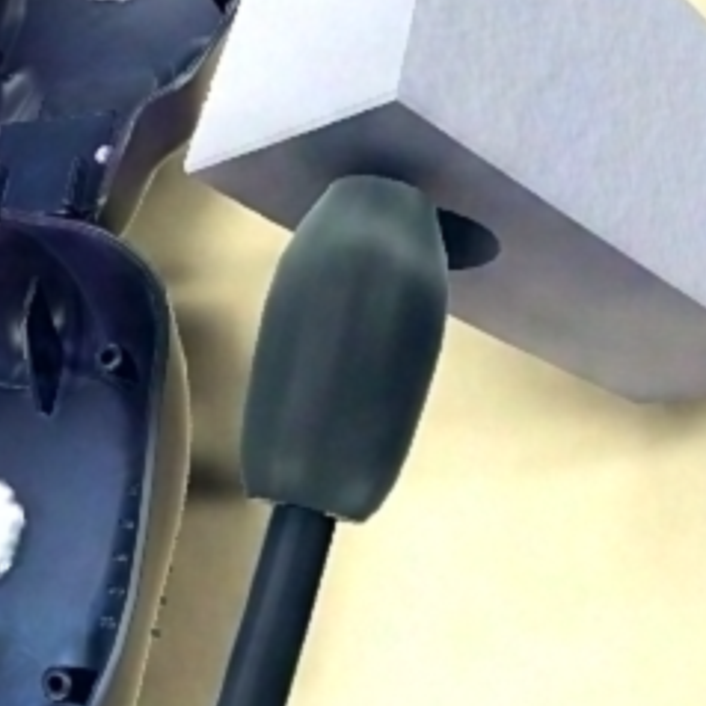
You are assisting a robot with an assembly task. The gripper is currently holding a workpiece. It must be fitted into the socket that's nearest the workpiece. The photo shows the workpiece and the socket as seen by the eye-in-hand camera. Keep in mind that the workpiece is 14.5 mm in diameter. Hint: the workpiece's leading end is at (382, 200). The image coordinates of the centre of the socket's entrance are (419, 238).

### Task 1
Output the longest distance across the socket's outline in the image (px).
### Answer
161 px

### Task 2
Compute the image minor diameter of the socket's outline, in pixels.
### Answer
62 px

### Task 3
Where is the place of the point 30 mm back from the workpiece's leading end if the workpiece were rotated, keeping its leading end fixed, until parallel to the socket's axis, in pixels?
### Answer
(300, 549)

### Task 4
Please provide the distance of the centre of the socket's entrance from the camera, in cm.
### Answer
9.1 cm

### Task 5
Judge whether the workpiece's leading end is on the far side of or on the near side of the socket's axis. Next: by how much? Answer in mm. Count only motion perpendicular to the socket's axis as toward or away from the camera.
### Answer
near side, 10.9 mm

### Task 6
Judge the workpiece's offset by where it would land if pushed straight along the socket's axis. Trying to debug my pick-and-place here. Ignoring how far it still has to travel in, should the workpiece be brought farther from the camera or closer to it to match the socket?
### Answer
Farther

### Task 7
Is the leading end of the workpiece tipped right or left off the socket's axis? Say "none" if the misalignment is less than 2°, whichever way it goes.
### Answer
none

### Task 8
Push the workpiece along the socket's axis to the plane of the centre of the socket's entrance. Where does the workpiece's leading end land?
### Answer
(386, 182)

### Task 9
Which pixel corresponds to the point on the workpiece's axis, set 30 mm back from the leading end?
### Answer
(298, 549)

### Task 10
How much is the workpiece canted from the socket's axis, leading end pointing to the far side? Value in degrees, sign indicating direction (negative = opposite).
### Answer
-1

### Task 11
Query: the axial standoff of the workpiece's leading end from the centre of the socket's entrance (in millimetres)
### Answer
1.7 mm
